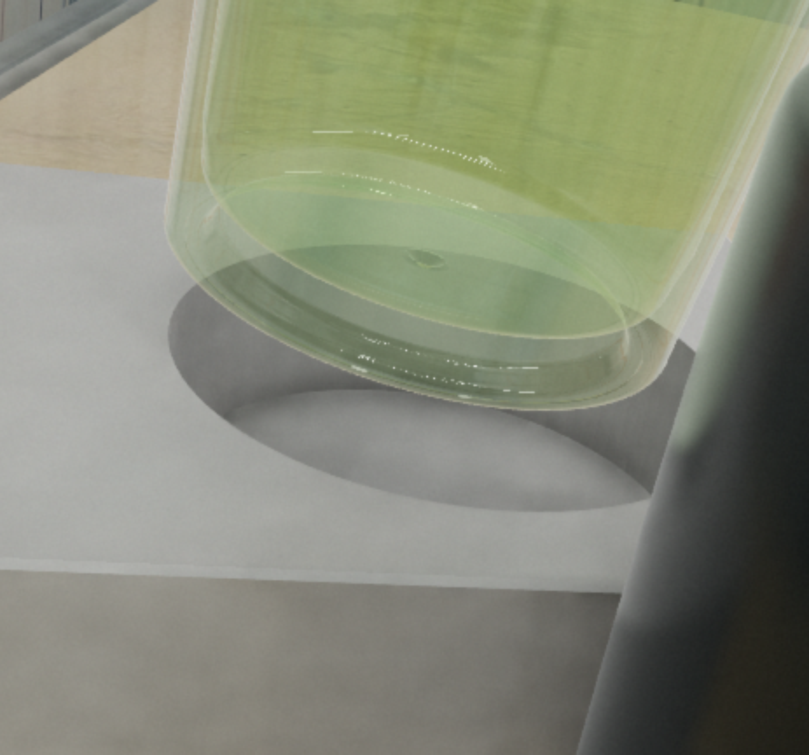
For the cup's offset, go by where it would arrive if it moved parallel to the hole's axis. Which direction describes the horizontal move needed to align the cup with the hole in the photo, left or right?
Right
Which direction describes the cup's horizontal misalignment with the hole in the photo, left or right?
Left
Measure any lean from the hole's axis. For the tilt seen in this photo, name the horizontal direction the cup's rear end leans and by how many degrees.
Right, 6°
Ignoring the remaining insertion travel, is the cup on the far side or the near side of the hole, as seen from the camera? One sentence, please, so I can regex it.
It is on the far side.
